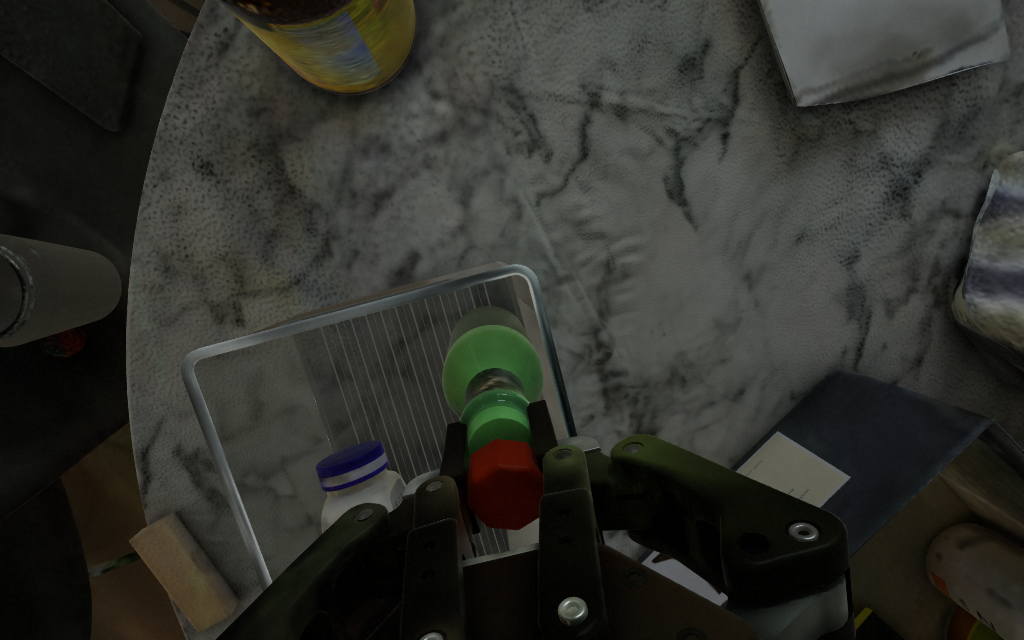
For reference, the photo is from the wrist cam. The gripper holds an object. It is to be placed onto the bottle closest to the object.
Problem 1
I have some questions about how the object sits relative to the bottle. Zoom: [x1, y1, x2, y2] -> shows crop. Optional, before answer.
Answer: [410, 350, 590, 530]
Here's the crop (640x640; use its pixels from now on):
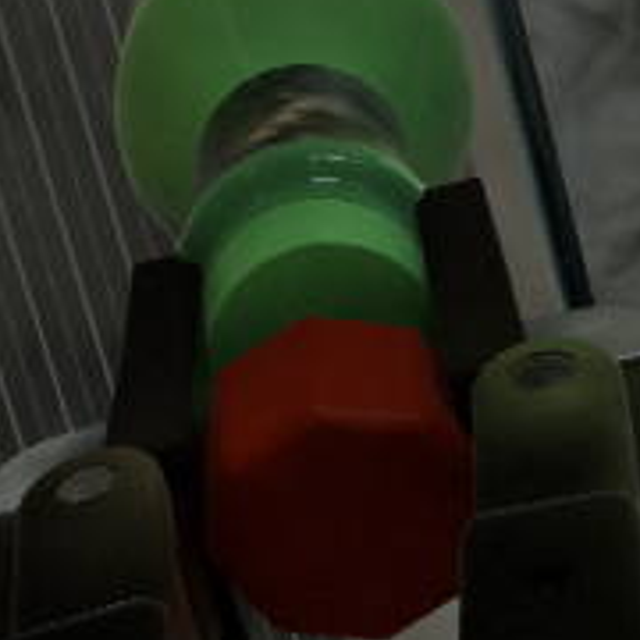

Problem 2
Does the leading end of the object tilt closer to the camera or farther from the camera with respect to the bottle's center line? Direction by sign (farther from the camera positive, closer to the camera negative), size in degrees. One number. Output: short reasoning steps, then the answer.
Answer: If it were straight, the object would be seen about 24° from end-on
It's seen about 36° from end-on
Its tail end leans 36 - 24 = 12° farther from the camera, so its leading end points closer to the camera
Final answer: -12

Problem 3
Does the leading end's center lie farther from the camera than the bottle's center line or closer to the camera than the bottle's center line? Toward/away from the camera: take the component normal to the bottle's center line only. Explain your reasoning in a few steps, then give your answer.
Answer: Leading end at (339, 433), bottle at (328, 358)
Gap along the axis ≈ 6.4 mm
Pushed straight on, it lands at (335, 403)
Its miss has a component of 45.8 px farther from the camera
Scale that way ≈ 10.52 px/mm
Offset = 45.8 / 10.52 = 4.4 mm
Final answer: farther

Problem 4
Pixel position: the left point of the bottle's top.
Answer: (206, 374)

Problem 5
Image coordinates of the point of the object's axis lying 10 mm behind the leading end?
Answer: (347, 507)

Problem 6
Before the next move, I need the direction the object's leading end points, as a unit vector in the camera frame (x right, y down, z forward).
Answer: [-0.08, -0.35, 0.93]

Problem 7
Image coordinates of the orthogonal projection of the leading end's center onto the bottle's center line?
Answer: (331, 386)

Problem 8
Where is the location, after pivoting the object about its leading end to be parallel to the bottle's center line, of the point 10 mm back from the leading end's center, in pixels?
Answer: (345, 484)
